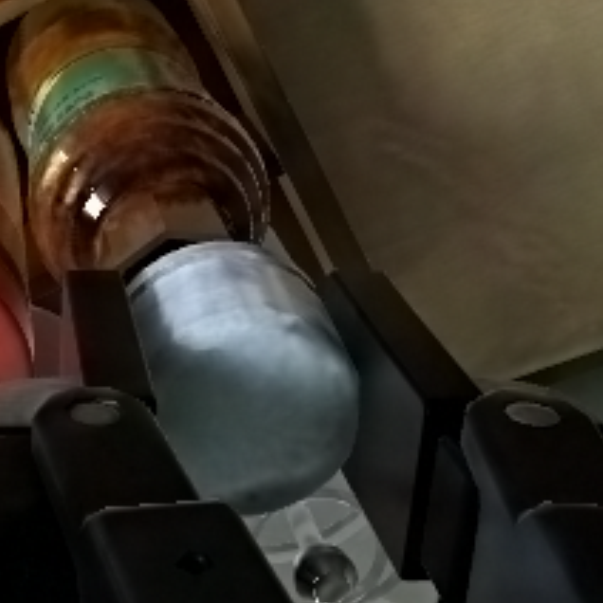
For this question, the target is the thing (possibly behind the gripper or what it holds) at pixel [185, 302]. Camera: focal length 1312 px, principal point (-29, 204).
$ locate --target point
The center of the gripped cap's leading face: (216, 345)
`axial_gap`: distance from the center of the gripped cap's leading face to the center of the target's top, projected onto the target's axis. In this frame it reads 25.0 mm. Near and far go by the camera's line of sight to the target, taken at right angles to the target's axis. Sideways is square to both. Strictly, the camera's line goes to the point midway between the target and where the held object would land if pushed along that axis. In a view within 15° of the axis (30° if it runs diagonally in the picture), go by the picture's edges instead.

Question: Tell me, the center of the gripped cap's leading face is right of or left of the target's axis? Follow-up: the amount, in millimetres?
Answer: right, 2 mm

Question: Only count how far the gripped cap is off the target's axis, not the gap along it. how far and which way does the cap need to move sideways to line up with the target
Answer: 2 mm left

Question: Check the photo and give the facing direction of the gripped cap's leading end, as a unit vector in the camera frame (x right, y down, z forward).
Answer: [0.00, -0.33, 0.95]

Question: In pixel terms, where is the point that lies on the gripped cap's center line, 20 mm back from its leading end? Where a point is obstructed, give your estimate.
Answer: (246, 419)

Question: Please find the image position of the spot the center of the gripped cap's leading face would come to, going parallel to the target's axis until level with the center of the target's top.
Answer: (186, 271)

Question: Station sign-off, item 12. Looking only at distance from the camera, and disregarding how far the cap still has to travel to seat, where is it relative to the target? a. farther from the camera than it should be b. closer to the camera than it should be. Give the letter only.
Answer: b

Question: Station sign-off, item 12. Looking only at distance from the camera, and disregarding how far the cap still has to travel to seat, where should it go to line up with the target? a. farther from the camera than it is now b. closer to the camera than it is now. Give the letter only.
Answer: a

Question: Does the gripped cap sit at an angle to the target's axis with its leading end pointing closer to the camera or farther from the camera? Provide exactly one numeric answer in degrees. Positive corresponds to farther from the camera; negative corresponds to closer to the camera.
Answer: 1

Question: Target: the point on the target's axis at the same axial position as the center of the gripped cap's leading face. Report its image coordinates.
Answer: (215, 379)

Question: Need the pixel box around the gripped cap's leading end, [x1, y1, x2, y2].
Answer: [103, 240, 329, 445]
